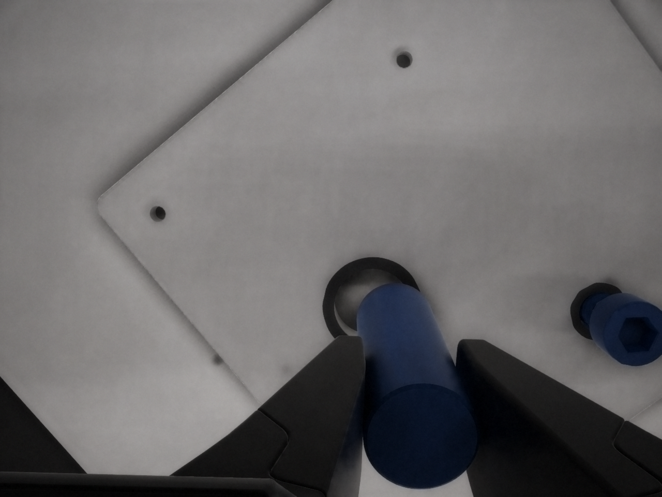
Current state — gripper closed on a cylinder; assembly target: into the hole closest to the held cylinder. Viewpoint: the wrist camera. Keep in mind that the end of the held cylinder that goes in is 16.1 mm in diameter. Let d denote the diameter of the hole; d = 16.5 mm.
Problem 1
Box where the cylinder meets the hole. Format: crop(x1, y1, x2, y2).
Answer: crop(260, 190, 550, 480)
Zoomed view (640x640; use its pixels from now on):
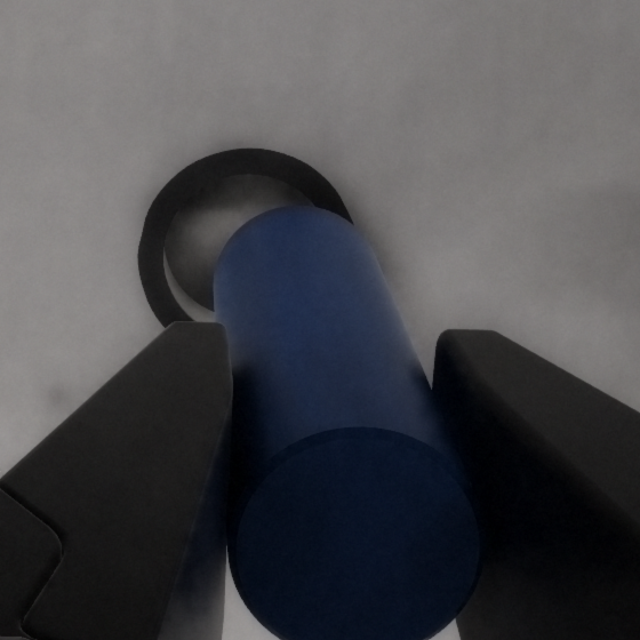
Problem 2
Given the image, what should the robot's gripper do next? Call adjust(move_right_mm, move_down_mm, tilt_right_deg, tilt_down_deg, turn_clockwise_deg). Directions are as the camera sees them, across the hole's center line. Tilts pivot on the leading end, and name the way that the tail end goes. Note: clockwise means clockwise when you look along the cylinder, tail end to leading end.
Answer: adjust(-4.5, -1.6, 0, -5, 0)
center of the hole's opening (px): (247, 257)
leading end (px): (296, 283)
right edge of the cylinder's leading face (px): (379, 284)
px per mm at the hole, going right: 10.1
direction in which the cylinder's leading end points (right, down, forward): [0.01, -0.22, 0.98]
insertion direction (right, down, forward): [0.02, -0.14, 0.99]
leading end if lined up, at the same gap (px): (249, 266)
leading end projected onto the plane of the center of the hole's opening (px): (293, 273)
